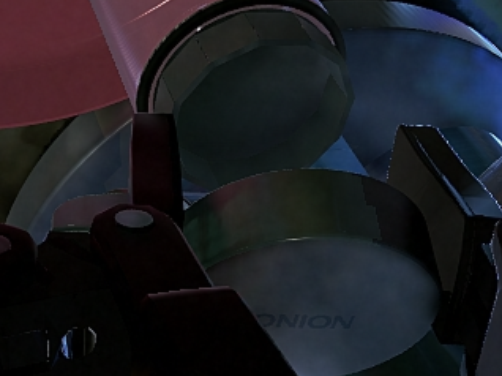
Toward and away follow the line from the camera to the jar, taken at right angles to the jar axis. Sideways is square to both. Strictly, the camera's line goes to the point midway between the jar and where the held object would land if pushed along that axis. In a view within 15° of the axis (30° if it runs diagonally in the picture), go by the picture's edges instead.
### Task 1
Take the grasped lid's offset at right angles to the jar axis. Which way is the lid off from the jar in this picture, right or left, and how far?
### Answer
Left, 6 mm
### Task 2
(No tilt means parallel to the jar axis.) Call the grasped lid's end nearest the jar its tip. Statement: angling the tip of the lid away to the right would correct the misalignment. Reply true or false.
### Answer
false
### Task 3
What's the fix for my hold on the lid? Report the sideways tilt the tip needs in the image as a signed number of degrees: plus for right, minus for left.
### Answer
-16°
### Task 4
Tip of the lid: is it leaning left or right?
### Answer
Right.
